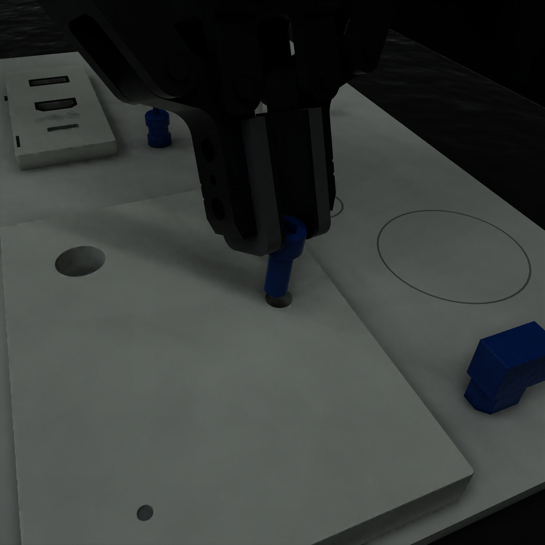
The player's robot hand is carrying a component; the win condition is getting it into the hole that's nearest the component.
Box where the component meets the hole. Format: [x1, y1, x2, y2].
[210, 220, 330, 340]
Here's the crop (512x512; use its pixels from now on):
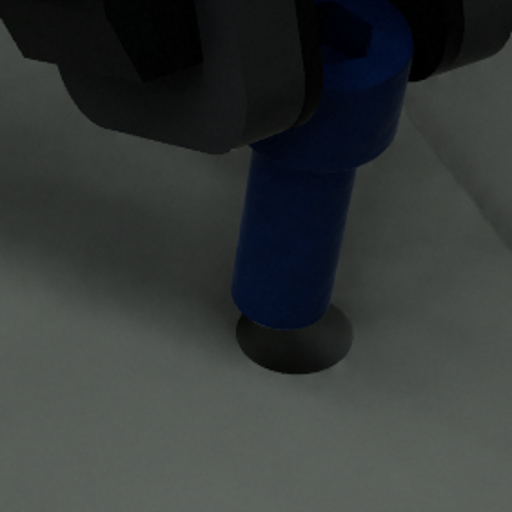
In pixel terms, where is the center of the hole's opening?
(294, 331)
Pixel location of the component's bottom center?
(280, 296)
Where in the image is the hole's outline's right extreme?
(351, 334)
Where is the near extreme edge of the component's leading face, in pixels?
(277, 333)
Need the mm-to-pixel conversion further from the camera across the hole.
8.8
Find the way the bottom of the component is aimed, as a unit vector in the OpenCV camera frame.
[-0.12, 0.71, 0.69]
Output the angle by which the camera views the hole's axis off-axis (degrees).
47
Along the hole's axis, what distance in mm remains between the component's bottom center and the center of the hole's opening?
3 mm
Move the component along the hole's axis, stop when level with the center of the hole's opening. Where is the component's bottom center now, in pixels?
(278, 323)
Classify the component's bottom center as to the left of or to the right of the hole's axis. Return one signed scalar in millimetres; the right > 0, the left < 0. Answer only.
-1
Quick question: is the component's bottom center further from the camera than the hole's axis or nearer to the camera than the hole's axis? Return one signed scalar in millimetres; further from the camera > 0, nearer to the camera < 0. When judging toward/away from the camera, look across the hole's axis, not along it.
1
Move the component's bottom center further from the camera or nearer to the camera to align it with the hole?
nearer
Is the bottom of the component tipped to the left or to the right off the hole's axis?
left
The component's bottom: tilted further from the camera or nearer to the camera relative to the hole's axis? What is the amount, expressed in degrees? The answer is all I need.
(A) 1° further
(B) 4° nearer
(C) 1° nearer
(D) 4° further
D
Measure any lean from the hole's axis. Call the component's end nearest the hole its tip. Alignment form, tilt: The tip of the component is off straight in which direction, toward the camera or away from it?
The tip is off straight by 4° away from the camera.
